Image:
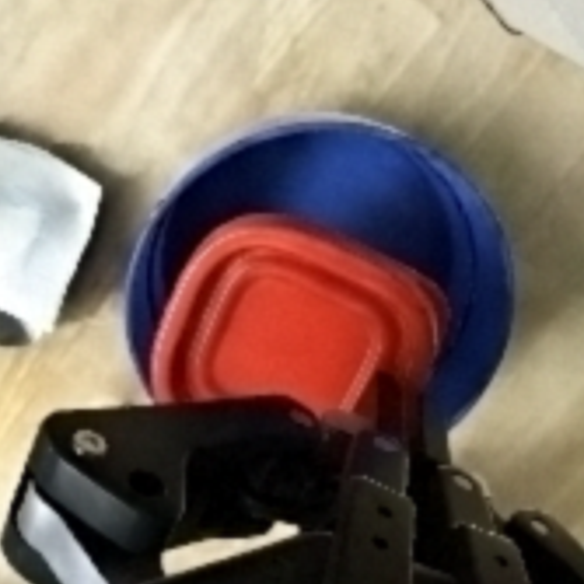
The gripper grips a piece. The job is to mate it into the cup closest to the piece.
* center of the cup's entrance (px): [325, 321]
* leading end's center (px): [299, 348]
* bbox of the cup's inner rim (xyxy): [132, 132, 508, 477]
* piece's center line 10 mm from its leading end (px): [295, 364]
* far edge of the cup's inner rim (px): [359, 472]
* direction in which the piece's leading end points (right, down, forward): [0.06, -0.18, 0.98]
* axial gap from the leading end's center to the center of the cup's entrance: 7.6 mm
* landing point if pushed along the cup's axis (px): [297, 336]
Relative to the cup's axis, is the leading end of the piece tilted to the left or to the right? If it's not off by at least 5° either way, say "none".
right
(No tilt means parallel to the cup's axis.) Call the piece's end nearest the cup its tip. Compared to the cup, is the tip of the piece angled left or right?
Right.
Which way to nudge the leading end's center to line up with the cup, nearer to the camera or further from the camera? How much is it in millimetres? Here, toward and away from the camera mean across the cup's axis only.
nearer, 2.6 mm
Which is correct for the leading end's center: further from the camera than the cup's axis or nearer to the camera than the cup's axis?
further
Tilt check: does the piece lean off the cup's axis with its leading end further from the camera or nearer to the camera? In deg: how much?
further, 6°
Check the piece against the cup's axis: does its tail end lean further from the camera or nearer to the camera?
nearer
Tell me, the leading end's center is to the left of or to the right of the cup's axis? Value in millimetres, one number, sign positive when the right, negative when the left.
-8.1
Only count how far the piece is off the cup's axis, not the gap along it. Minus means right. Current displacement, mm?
8.1 mm
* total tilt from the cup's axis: 12°
